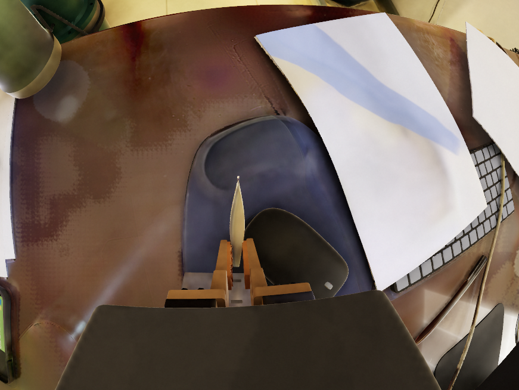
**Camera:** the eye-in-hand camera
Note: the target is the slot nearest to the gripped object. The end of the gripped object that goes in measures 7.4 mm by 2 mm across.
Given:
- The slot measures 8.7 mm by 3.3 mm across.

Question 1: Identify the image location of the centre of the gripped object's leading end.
(236, 266)
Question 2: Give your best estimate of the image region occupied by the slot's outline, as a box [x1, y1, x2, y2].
[229, 279, 241, 282]
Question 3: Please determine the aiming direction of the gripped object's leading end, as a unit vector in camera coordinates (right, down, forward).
[0.00, 0.89, 0.45]
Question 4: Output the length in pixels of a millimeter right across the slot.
1.4
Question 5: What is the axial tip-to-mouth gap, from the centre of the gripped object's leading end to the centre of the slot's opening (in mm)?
13.8
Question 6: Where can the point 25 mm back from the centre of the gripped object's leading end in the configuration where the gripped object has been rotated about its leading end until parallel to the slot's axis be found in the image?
(236, 236)
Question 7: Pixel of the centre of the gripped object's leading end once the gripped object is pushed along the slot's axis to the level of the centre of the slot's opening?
(235, 280)
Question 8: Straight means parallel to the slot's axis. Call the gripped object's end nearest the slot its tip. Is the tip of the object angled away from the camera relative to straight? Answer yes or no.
yes
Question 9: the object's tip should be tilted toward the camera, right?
yes
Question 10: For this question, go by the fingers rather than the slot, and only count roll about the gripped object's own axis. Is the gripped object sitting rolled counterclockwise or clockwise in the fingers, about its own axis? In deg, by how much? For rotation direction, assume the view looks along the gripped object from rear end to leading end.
Can't tell exactly from this view: somewhere between 7° clockwise and 30° counterclockwise. A closer look or another angle would help.
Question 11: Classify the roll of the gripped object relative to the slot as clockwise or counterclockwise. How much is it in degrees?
Unclear from this view: somewhere between 24° clockwise and 13° counterclockwise. I'd look again from closer, or from another side.
